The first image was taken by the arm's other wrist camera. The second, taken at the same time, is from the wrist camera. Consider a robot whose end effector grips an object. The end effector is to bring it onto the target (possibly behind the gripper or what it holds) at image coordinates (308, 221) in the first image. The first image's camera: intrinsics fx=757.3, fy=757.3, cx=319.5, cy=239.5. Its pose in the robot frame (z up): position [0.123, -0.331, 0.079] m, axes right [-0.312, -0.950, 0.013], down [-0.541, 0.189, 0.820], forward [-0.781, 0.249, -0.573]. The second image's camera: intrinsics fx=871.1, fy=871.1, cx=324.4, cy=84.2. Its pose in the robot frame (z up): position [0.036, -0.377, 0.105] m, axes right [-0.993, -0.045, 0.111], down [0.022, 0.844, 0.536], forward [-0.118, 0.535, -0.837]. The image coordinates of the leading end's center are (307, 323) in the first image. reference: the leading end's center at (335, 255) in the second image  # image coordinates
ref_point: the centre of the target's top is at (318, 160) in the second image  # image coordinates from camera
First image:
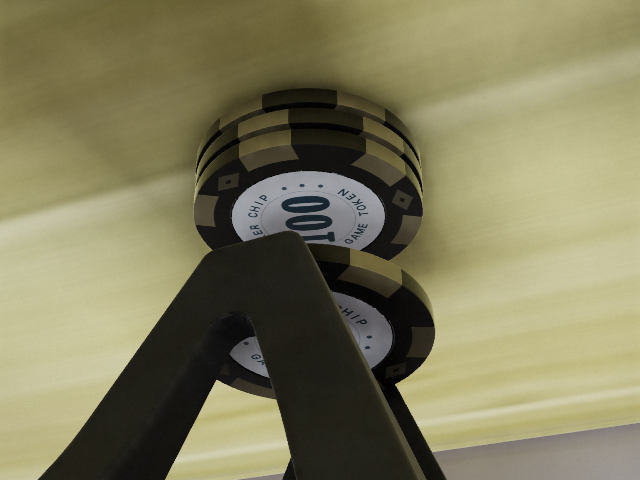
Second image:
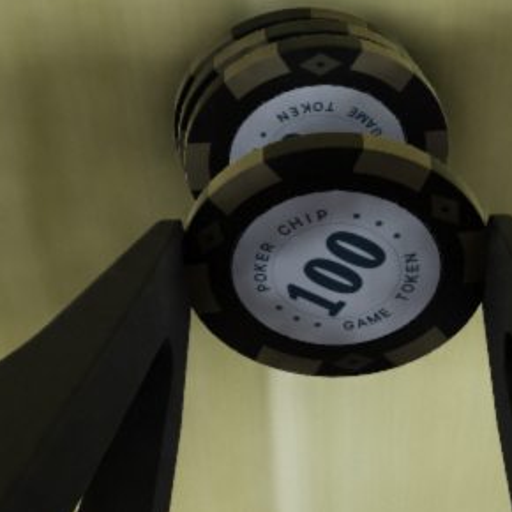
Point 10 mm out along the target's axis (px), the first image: (308, 268)
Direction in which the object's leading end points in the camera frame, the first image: [0.01, -0.76, 0.65]
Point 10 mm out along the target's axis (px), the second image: (326, 203)
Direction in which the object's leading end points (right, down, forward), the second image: [-0.01, -0.53, 0.85]
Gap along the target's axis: 20 mm
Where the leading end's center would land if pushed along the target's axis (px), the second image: (319, 161)
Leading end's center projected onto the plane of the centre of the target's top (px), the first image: (307, 221)

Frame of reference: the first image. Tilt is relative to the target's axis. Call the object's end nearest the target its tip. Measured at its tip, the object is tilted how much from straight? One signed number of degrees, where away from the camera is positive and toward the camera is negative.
+5.7°

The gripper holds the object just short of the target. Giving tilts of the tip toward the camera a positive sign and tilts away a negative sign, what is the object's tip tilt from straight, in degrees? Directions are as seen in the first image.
-5.7°

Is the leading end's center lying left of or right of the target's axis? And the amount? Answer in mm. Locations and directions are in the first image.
0 mm

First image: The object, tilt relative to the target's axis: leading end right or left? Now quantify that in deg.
1.4° right
